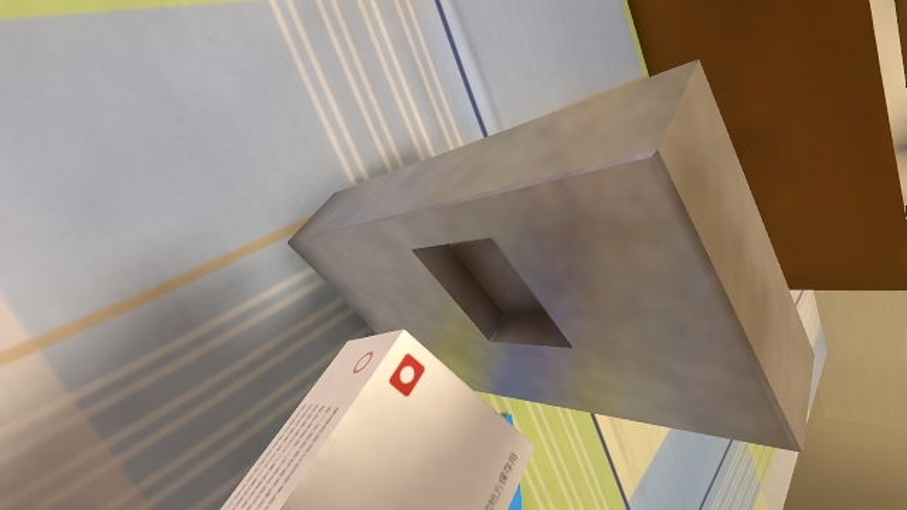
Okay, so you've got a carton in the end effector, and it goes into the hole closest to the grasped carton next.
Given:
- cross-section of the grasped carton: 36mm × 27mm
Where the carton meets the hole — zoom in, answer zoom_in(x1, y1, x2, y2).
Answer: zoom_in(210, 10, 710, 510)
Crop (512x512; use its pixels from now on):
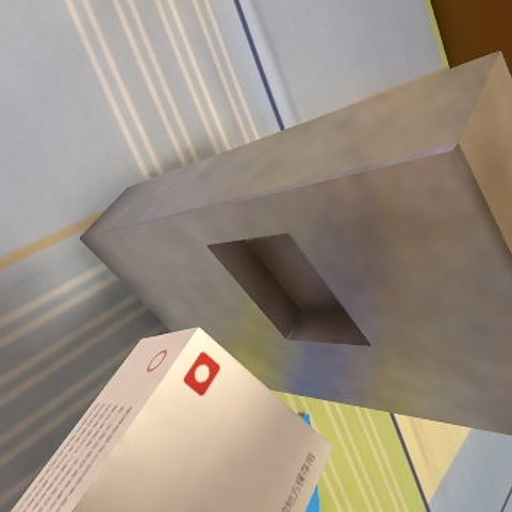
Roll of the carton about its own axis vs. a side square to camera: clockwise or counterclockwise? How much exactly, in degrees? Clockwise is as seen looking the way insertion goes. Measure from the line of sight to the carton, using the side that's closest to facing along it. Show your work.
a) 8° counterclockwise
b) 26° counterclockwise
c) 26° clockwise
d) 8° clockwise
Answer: Across its leading end, its midline runs from [166, 332] to [291, 439]
Square to the camera, that would run from [157, 341] to [309, 438]
So it's rolled about 26° clockwise
Answer: c
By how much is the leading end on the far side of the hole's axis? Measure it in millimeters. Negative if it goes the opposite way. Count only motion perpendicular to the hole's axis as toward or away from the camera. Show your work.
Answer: Leading end at [232, 388], hole at [287, 294]
Gap along the axis ≈ 27.9 mm
Pushed straight in, it lands at [293, 285]
Its miss has a component of 10.9 px towards the camera
Scale that way ≈ 2.1 px/mm
Offset = 10.9 / 2.1 = 5.2 mm
Answer: -5.2
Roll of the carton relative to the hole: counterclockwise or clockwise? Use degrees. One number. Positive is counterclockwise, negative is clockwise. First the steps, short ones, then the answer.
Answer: Across its leading end, its midline runs from [166, 332] to [291, 439]
Matched to the hole, that would run from [176, 331] to [280, 437]
So it's rolled about 12° counterclockwise
Answer: 12
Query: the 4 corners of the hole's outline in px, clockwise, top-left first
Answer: [205, 245], [288, 232], [372, 346], [286, 339]
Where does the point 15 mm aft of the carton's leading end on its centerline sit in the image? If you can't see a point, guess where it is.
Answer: [191, 457]
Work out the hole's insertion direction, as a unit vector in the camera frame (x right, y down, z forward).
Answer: [0.49, -0.71, 0.51]
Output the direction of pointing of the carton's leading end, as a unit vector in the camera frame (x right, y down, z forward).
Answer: [0.49, -0.70, 0.52]
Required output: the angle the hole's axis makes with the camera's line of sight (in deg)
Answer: 61
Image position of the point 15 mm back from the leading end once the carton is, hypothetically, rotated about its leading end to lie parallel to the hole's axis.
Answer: [191, 457]
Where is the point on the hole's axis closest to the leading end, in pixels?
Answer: [227, 394]
